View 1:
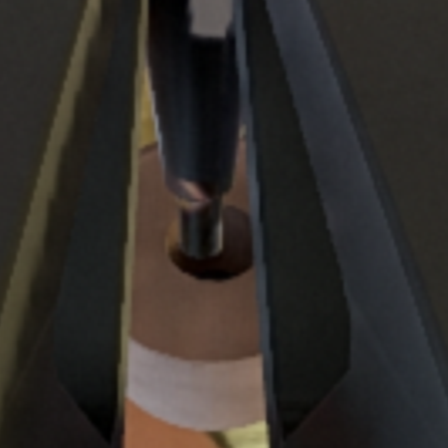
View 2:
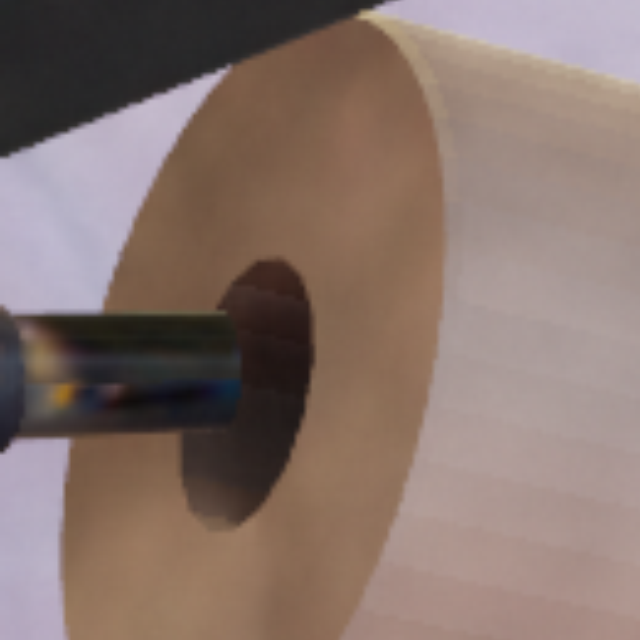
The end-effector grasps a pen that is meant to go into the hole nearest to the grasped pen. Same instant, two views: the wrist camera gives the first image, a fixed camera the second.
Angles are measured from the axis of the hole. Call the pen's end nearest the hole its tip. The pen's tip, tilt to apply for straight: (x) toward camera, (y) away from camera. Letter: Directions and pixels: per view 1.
y

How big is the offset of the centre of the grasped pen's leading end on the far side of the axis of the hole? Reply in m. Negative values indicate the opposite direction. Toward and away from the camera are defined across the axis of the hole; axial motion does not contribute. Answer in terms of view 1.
-0.0020

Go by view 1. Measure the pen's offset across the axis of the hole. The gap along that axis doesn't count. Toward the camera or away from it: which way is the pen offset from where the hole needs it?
Toward

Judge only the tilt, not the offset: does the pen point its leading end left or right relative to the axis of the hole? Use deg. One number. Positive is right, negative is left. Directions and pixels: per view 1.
0
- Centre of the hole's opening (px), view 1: (214, 241)
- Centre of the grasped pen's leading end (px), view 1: (200, 245)
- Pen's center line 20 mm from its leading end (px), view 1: (199, 126)
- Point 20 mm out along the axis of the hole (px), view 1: (213, 157)
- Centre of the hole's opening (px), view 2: (246, 394)
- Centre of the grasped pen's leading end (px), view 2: (225, 370)
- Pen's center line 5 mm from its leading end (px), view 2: (119, 372)
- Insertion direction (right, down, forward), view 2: [0.79, 0.25, 0.57]
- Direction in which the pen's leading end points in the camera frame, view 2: [0.89, 0.02, 0.45]
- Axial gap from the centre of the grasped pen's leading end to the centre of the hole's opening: 0.0025 m
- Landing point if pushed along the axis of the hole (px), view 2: (273, 382)
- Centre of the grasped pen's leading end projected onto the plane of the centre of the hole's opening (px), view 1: (201, 254)
